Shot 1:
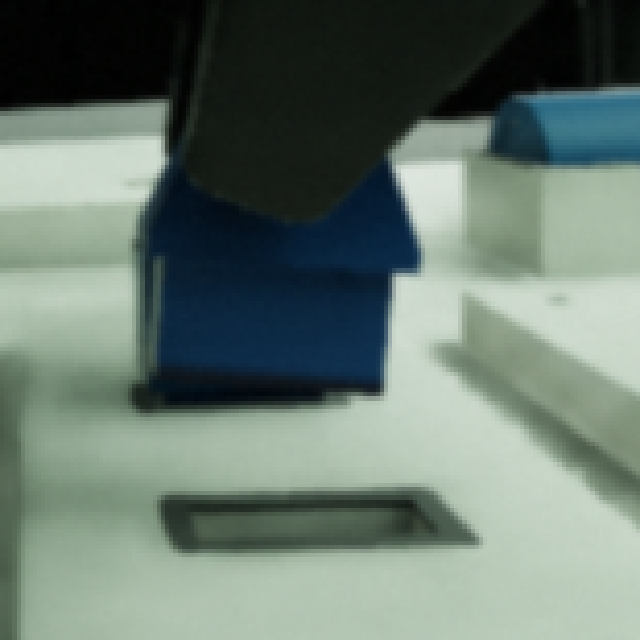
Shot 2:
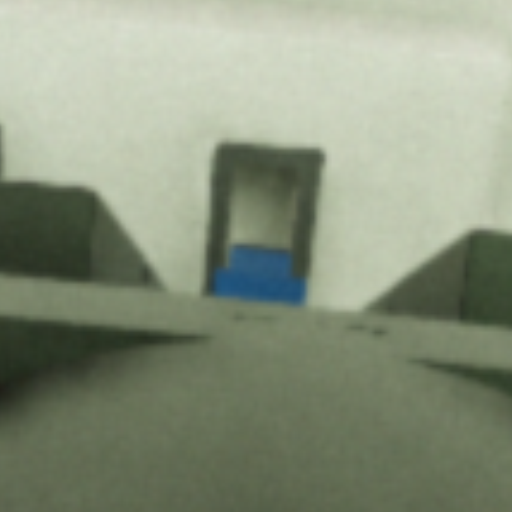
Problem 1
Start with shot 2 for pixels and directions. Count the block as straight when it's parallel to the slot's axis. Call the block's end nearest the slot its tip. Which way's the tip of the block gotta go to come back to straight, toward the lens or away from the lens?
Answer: Toward
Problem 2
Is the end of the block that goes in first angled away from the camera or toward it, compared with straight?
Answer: away
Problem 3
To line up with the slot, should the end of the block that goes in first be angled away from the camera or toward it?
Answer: toward
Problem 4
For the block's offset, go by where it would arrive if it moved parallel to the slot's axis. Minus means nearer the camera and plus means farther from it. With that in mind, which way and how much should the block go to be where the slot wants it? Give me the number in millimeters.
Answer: -3.4 mm
